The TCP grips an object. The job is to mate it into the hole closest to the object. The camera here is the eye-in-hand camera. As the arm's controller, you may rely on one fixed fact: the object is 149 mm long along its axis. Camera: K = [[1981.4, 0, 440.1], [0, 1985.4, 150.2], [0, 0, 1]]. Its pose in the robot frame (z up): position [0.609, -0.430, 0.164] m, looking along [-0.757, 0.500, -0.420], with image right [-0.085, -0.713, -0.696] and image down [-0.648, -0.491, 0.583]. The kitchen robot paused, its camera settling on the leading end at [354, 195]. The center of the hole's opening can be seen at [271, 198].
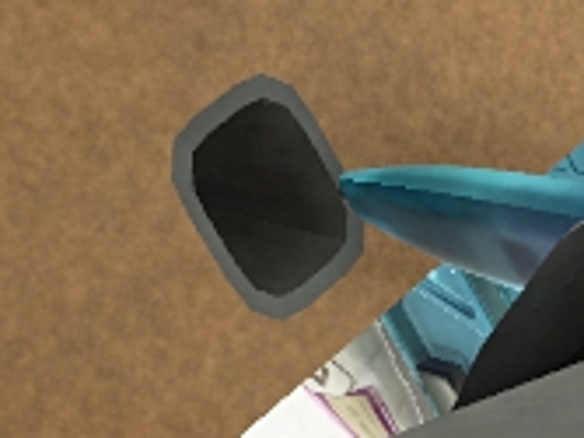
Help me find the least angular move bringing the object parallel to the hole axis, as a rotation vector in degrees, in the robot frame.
[0, 0, 0]
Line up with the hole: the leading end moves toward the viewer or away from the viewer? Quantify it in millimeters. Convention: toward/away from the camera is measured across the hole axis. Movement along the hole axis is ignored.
3.8 mm toward
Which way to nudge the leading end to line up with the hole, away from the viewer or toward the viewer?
Toward
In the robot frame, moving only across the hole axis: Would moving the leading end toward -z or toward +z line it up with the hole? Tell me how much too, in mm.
3.6 mm +z
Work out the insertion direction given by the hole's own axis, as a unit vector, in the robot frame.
[-0.51, 0.86, 0.00]
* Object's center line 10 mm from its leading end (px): [441, 215]
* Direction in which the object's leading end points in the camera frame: [-0.57, -0.10, 0.81]
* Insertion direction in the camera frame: [-0.57, -0.10, 0.81]
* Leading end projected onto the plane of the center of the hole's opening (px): [323, 188]
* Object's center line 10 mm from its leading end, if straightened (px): [441, 213]
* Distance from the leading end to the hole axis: 4.0 mm
